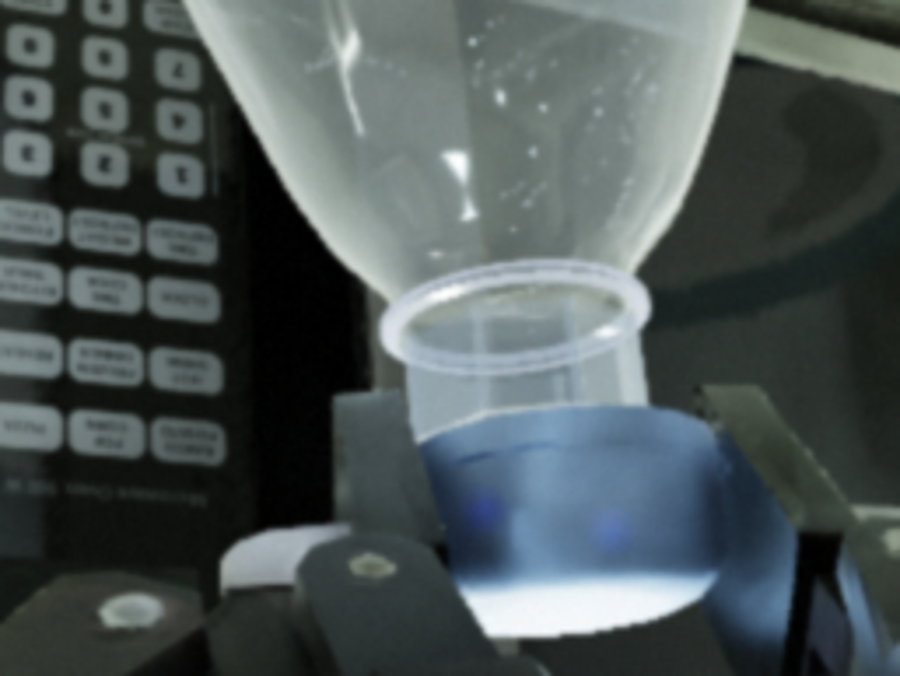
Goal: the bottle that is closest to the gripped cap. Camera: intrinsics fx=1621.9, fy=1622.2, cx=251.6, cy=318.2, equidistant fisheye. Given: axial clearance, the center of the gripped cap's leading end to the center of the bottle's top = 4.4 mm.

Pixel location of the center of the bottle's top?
[530, 445]

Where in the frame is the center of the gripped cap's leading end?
[556, 454]

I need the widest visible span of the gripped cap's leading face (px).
318 px

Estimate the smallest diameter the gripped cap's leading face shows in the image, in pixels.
95 px

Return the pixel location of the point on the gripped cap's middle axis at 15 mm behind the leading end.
[568, 598]

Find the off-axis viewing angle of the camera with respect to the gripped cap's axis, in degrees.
72.6°

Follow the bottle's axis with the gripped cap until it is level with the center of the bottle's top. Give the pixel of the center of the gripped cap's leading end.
[551, 414]

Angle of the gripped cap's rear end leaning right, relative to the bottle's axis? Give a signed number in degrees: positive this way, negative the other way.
-0.9

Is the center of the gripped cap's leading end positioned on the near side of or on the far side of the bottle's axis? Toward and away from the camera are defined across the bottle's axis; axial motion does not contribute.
near side

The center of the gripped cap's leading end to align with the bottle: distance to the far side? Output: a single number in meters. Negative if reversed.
+0.010

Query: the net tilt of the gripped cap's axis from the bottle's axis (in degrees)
1.0°
